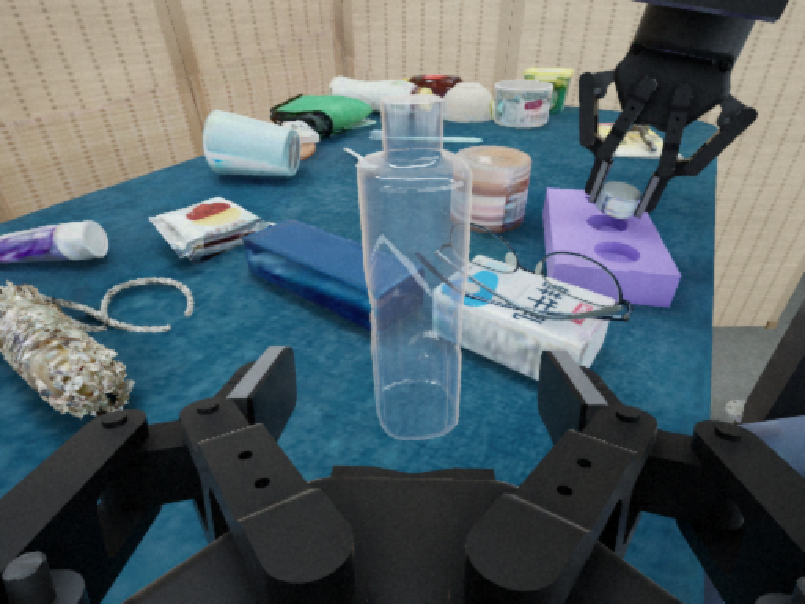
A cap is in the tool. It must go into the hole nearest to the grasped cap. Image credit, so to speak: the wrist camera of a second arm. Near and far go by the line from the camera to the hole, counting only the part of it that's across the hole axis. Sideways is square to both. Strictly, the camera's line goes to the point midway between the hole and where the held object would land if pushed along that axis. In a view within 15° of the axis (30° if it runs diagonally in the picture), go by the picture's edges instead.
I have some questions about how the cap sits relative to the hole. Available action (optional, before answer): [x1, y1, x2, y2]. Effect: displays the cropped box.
[520, 120, 680, 280]
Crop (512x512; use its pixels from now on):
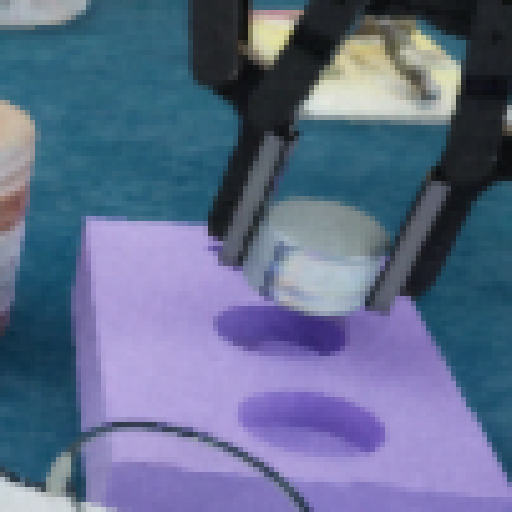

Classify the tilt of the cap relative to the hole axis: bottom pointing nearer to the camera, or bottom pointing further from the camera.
Further

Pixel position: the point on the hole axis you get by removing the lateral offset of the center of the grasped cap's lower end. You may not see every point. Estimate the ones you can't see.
[291, 285]

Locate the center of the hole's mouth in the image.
[279, 331]

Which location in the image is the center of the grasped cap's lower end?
[303, 283]

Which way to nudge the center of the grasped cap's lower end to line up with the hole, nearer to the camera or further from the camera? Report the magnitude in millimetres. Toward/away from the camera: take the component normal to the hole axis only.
Unclear from this view: somewhere between 10 mm nearer and 6 mm further. I'd look again from closer, or from another side.

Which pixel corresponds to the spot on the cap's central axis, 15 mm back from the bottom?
[323, 236]

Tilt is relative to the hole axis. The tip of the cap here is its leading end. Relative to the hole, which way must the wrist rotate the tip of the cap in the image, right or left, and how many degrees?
Right, 6.7 degrees

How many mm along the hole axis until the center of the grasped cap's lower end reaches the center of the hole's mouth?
14 mm

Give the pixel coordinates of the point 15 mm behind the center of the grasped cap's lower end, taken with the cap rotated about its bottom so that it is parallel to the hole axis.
[317, 233]

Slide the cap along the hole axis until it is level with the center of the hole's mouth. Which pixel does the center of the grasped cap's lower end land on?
[291, 329]
